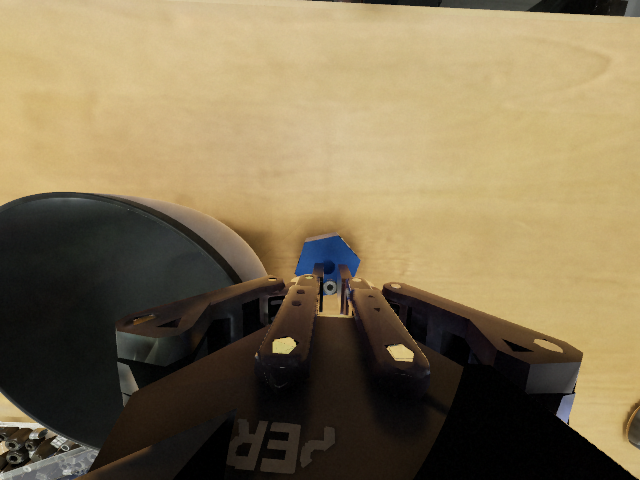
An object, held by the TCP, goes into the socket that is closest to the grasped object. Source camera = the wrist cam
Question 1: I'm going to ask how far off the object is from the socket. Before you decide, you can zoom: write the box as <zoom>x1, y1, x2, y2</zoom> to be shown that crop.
<zoom>290, 230, 390, 330</zoom>
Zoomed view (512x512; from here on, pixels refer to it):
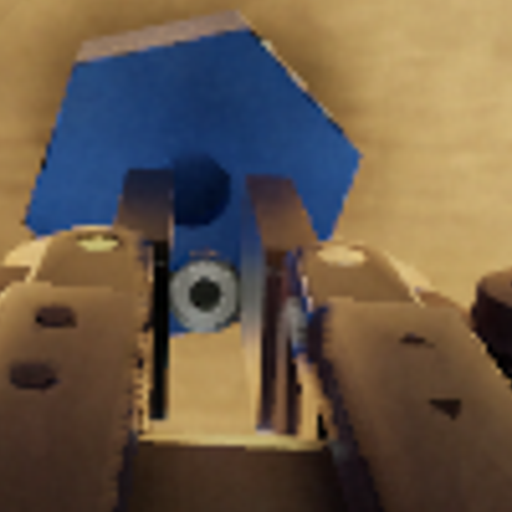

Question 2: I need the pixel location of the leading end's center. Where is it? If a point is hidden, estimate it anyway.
(204, 284)

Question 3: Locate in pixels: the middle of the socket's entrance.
(191, 190)

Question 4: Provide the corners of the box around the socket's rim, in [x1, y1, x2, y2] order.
[152, 153, 231, 227]

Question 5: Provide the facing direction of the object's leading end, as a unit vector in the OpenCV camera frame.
[0.03, 0.07, 1.00]

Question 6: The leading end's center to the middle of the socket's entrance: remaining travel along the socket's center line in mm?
Unclear at this size: about 8 to 25 mm. A closer look would help.

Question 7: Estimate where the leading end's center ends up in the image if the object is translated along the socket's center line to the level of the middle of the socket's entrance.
(199, 244)

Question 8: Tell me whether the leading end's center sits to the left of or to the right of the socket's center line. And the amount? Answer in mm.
right, 0.1 mm

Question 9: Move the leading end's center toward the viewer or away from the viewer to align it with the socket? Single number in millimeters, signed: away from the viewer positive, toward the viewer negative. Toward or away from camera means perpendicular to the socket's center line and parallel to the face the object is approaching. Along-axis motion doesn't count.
-9.7

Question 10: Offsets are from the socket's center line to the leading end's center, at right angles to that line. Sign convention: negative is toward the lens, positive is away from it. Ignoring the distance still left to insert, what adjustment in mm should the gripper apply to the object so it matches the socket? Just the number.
-9.7

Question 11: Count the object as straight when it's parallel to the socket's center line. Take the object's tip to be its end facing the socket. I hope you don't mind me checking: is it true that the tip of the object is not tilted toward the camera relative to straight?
Yes

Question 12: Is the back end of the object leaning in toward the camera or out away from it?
toward
